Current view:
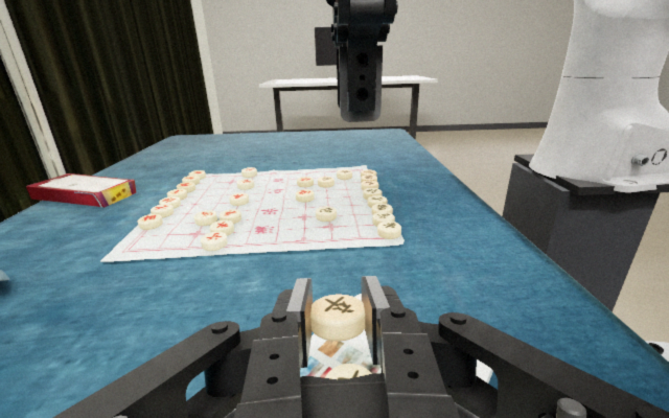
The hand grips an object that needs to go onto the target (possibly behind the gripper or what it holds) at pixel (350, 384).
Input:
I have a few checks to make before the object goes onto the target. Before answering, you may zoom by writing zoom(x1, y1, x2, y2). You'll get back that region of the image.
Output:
zoom(260, 248, 430, 418)
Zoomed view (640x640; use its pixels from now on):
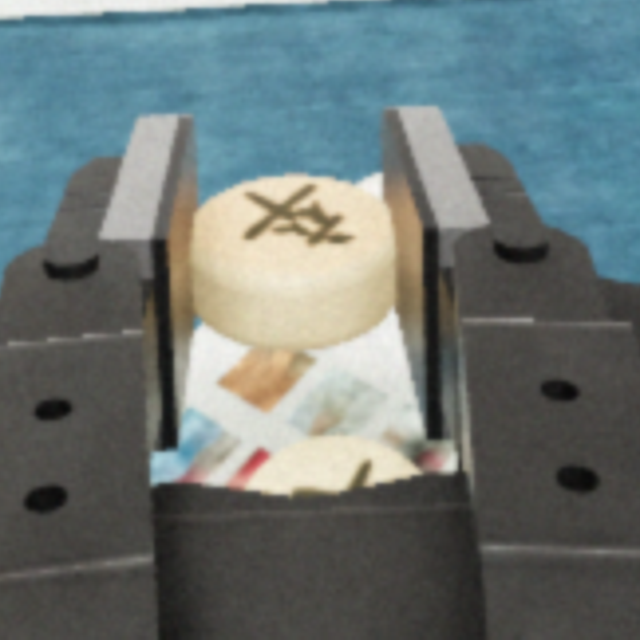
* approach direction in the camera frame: [0.03, 0.91, 0.41]
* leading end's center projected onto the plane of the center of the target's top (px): (298, 449)
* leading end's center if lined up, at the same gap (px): (337, 355)

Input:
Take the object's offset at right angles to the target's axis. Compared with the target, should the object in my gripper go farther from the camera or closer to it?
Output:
It should go closer to the camera.

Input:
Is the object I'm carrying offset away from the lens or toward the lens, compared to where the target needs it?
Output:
It's offset away from the lens.
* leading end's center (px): (294, 294)

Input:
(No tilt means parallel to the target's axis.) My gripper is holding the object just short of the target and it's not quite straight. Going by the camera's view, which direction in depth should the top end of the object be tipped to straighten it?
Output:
Toward the camera

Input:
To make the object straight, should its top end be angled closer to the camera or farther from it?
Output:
It should be angled closer to the camera.
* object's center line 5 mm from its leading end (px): (293, 257)
